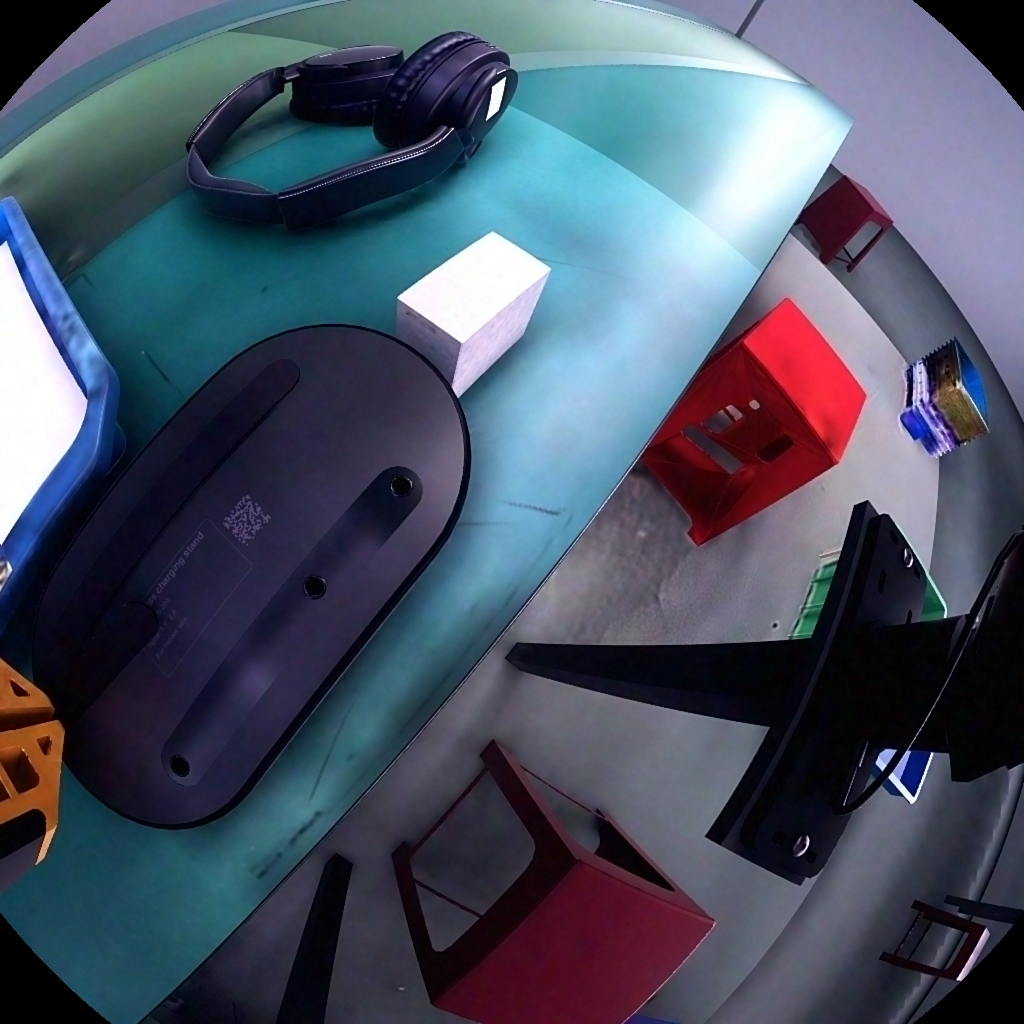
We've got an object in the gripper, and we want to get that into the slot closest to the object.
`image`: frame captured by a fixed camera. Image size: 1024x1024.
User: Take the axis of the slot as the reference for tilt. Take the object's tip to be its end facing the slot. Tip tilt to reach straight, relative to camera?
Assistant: 4° away from the camera.
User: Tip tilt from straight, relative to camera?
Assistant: 4° toward the camera.
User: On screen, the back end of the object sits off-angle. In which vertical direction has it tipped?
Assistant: Up
